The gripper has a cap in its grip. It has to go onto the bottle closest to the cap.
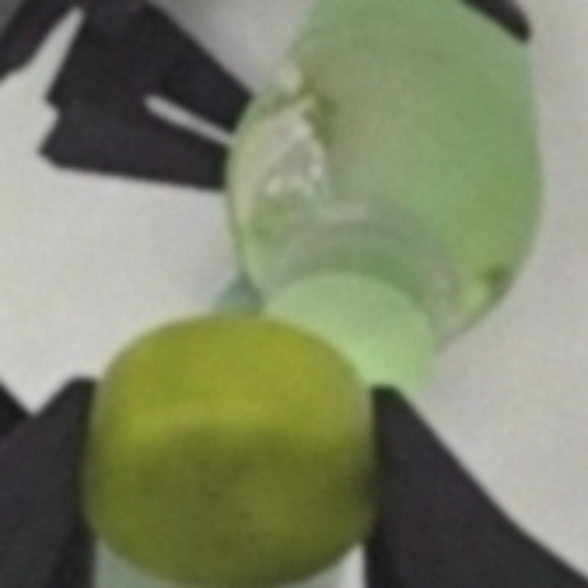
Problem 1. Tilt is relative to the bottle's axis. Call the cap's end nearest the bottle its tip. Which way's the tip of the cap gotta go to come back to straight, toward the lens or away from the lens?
Away
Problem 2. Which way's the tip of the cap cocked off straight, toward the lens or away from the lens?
Toward
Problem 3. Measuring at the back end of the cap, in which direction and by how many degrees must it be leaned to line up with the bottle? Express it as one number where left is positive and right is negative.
+12.2°
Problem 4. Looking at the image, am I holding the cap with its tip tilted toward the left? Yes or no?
Yes
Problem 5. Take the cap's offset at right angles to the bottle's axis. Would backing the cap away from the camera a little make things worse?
No
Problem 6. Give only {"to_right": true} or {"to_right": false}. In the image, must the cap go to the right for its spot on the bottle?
{"to_right": true}
